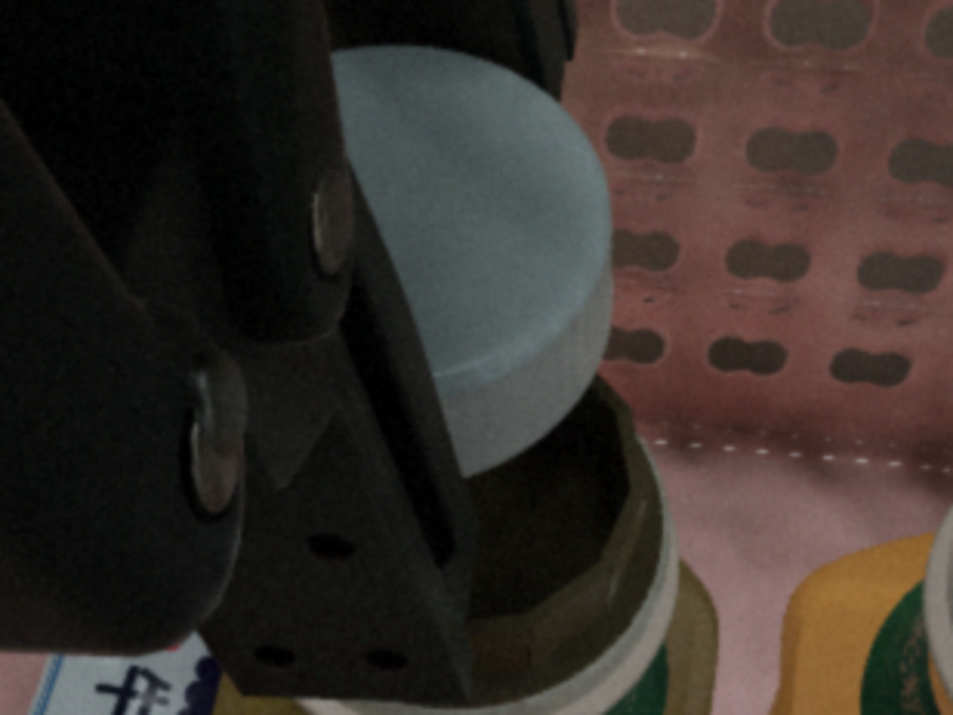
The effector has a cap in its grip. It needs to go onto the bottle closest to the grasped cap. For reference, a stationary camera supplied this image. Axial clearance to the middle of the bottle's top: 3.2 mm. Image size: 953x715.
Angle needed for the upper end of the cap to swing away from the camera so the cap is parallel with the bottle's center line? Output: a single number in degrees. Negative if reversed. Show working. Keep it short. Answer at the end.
If it were straight, the cap would be seen about 38° from end-on
It's seen about 39° from end-on
Its upper end leans 39 - 38 = 1° away from the camera, so its leading end points towards the camera
=> -1
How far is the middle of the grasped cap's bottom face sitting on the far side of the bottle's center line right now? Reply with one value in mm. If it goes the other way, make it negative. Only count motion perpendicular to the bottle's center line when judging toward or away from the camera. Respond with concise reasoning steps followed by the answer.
Leading end at (392, 307), bottle at (455, 469)
Gap along the axis ≈ 3.2 mm
Pushed straight on, it lands at (394, 329)
Its miss has a component of 143.7 px away from the camera
Scale that way ≈ 9.4 px/mm
Offset = 143.7 / 9.4 = 15.3 mm
=> +15.3
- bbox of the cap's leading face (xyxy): [176, 140, 611, 492]
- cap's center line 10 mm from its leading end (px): (384, 231)
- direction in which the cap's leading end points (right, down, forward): [0.06, 0.42, 0.91]
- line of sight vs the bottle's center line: 32°
